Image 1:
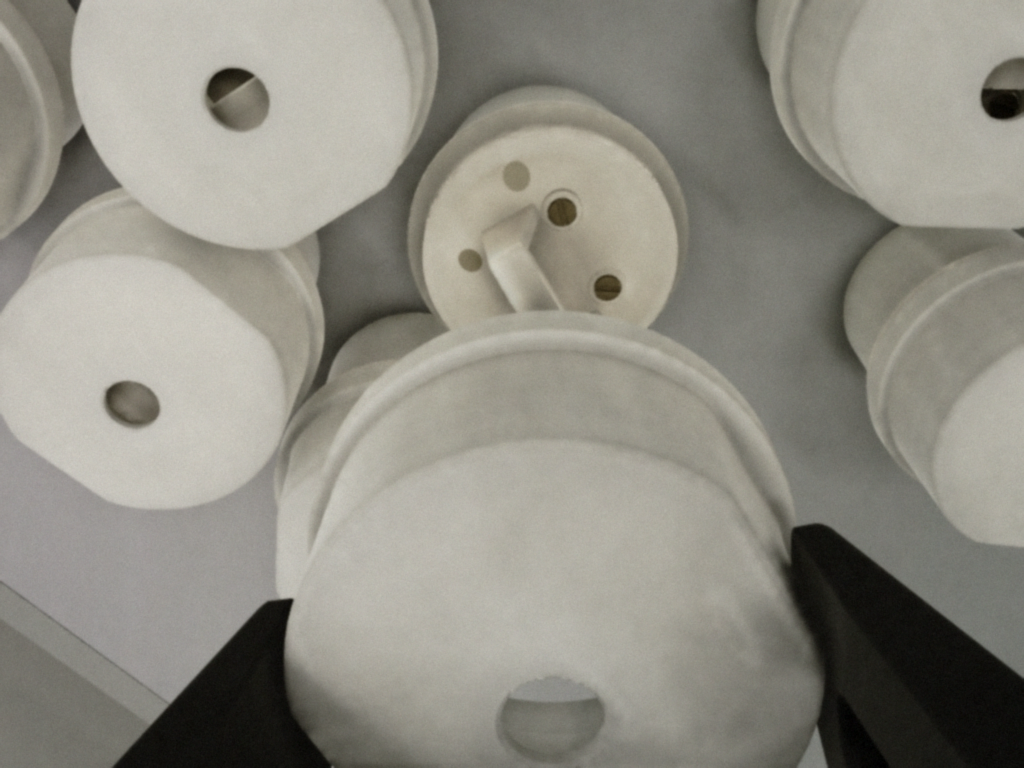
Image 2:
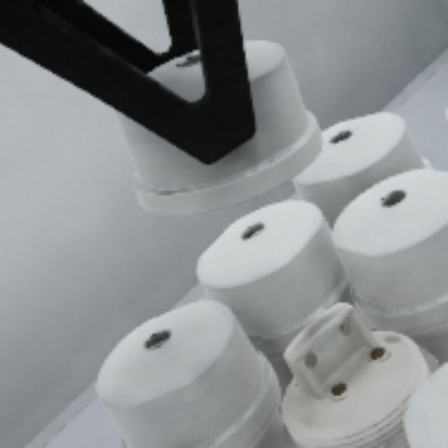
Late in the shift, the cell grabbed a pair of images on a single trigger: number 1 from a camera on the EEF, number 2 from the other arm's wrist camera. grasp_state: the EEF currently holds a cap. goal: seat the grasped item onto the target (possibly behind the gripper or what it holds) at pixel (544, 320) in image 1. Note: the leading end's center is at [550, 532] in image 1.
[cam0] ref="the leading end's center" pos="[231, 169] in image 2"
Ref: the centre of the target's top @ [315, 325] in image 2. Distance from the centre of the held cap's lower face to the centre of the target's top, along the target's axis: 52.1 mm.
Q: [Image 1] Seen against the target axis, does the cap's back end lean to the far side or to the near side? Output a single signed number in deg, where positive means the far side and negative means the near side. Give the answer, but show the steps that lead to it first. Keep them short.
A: If it were straight, the cap would be seen about 37° from end-on
It's seen about 29° from end-on
Its back end leans 37 - 29 = 8° to the near side, so its leading end points to the far side
=> -8
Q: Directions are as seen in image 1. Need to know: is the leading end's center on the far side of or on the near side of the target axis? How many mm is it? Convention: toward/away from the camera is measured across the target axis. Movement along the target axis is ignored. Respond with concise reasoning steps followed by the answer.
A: Image 1: leading end at [550, 532], target at [544, 320]
Image 2: leading end at [231, 169], target at [315, 325]
Let g be the gap along the axis, d the offset away from image 1's camera, and s the offset to the right in image 1
s ≈ -2.1 mm
In image 1 it looks 22.9 mm out along the axis: 0.44 g + 0.9 d + 0.01 s = 22.9
In image 2 it looks 45.7 mm out along the axis: 0.86 g + 0.01 d - 0.52 s = 45.7
Solving: g = 51.9 mm, d = 0.1 mm
=> Far side, 0.1 mm
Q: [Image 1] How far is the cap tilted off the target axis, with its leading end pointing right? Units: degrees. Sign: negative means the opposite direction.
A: 2
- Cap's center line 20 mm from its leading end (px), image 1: [551, 642]
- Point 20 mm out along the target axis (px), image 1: [552, 384]
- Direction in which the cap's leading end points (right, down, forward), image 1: [0.03, -0.36, 0.93]
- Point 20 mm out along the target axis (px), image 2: [285, 268]
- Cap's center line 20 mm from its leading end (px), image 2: [207, 100]
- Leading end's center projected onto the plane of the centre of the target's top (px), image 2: [313, 322]
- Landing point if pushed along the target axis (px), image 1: [531, 322]
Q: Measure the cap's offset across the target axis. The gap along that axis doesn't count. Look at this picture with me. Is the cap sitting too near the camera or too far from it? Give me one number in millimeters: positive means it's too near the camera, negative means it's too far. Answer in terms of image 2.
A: -2.1 mm
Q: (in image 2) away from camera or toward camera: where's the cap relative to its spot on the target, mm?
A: away from camera, 2.1 mm
